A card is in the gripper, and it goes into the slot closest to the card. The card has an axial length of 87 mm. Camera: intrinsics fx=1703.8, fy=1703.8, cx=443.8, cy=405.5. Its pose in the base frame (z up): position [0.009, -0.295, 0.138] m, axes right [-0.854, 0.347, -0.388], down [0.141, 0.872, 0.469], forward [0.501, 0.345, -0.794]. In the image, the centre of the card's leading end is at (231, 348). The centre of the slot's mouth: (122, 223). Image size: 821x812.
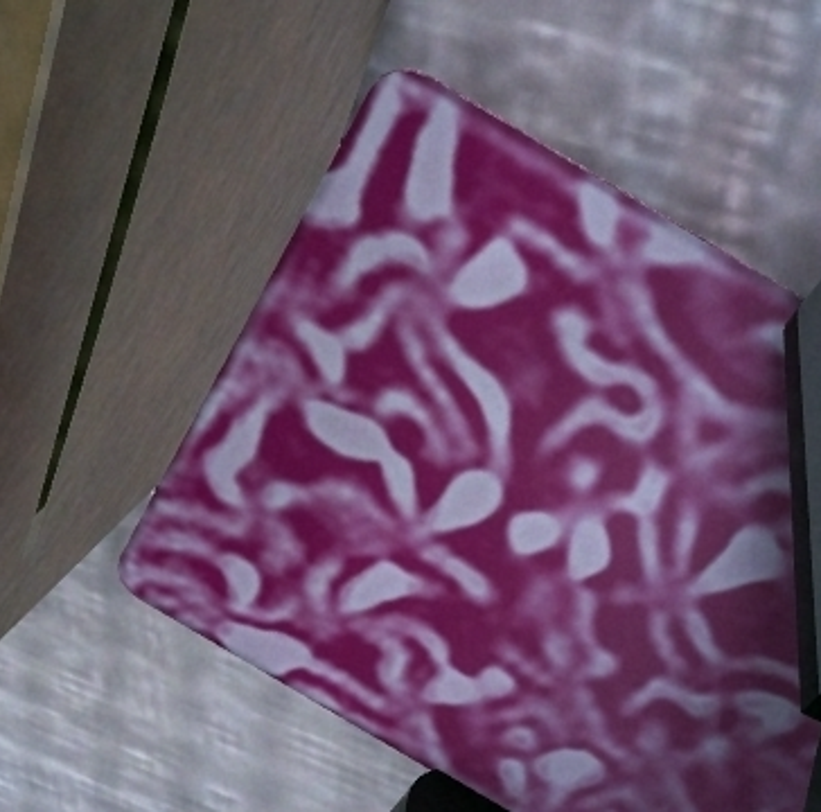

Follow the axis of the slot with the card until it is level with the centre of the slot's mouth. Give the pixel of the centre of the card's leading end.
(121, 284)
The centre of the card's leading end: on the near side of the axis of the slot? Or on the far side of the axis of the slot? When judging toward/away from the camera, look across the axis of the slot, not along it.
Far side
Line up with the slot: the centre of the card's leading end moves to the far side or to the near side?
Near side
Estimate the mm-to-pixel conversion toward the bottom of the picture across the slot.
13.9
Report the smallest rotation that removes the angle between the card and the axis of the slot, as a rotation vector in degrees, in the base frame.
[6, 6, 8]
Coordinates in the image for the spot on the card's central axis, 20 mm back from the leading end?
(460, 483)
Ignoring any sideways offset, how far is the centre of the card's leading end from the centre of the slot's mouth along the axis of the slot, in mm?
9.9 mm
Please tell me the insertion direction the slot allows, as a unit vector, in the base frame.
[0.73, -0.68, 0.00]
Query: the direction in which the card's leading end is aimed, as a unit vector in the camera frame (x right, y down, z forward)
[-0.86, -0.51, -0.07]
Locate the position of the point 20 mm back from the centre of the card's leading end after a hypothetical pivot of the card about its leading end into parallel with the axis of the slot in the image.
(461, 481)
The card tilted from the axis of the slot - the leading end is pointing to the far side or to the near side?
Near side
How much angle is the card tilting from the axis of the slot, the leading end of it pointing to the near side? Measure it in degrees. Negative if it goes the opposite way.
12
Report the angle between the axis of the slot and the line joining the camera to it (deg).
70
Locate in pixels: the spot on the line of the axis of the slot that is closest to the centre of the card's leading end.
(238, 289)
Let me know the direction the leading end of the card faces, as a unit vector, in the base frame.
[0.63, -0.76, 0.15]
